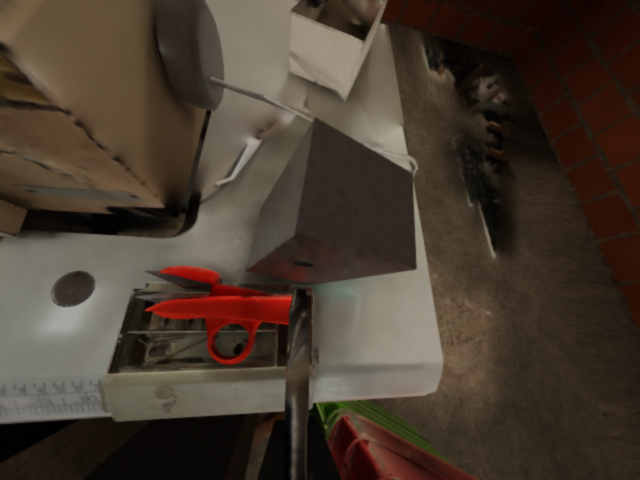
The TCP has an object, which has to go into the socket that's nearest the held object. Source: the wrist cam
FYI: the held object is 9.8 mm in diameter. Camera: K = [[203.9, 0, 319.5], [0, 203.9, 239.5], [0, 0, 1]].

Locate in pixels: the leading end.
(299, 289)
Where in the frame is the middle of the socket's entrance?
(303, 264)
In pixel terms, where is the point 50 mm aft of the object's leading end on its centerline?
(296, 413)
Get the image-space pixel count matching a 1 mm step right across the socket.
1.9
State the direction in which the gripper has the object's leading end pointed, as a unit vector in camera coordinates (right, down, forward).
[-0.01, -0.94, 0.34]
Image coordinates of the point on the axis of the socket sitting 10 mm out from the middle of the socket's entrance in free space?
(300, 283)
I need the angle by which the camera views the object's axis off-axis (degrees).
84°
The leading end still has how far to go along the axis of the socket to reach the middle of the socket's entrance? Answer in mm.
13.2 mm
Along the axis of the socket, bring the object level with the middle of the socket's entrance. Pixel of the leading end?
(303, 263)
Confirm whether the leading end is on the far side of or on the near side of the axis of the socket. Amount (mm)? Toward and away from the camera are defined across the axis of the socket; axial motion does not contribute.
Unclear from this view: probably between 6.0 mm to the near side and 5.0 mm to the far side. I'd look again from closer, or from another side.
